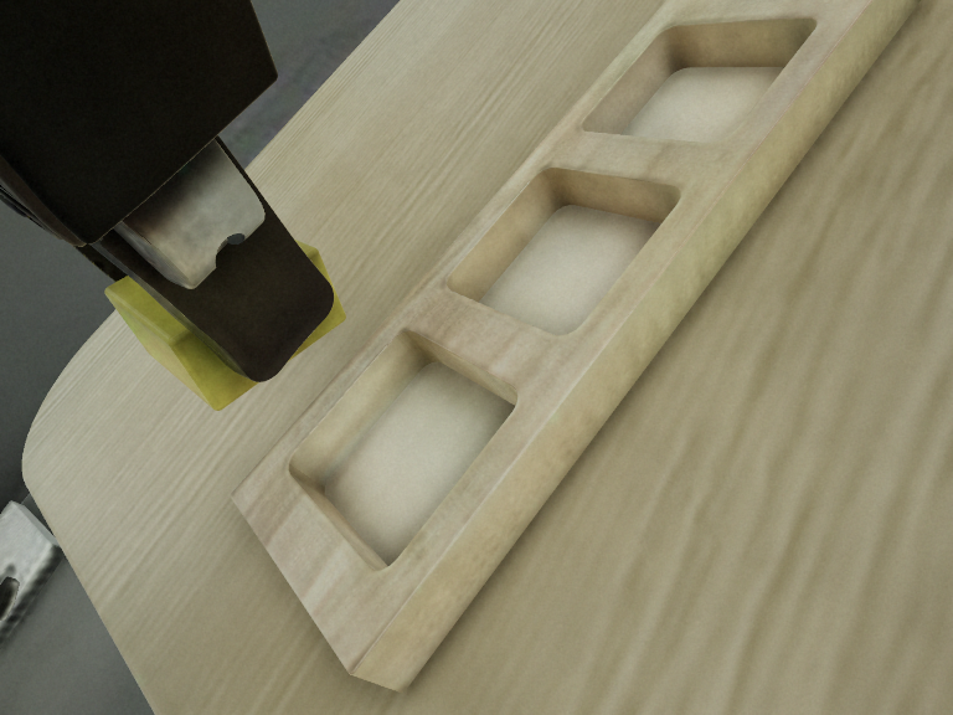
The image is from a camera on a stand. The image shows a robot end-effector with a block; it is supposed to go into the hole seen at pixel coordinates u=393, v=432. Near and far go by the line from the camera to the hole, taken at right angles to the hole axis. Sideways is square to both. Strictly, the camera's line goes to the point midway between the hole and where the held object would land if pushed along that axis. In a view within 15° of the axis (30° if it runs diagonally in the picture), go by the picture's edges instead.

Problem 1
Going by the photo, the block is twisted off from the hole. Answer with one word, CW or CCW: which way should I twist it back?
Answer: CW
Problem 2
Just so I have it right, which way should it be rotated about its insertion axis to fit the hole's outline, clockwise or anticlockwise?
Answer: Clockwise
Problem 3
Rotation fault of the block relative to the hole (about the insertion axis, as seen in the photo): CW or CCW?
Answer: CCW
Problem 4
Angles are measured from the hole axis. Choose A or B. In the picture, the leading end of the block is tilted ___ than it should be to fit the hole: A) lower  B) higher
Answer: A
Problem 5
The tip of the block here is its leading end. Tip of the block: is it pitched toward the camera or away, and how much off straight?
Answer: Away, 6°
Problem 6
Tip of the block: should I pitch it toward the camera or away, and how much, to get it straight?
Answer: Toward, 6°
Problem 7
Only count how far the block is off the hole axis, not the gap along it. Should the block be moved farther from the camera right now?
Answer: No
